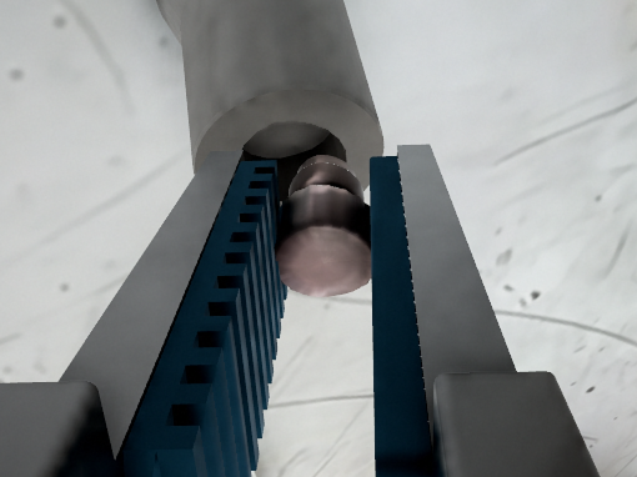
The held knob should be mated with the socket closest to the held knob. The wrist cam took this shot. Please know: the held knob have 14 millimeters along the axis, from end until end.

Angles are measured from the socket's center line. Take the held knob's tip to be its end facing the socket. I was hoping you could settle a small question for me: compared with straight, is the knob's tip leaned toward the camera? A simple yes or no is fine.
No
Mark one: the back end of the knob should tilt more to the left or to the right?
right
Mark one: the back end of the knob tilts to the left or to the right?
left
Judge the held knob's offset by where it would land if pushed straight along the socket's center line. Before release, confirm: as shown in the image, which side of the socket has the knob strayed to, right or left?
Right
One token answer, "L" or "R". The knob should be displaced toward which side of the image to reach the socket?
L
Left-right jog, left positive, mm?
3.8 mm
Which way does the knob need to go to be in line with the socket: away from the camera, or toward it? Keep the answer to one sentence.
It needs to go away from the camera.
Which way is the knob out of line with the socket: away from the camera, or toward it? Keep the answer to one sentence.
It is out of line toward the camera.
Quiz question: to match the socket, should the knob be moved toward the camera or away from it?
Away from it
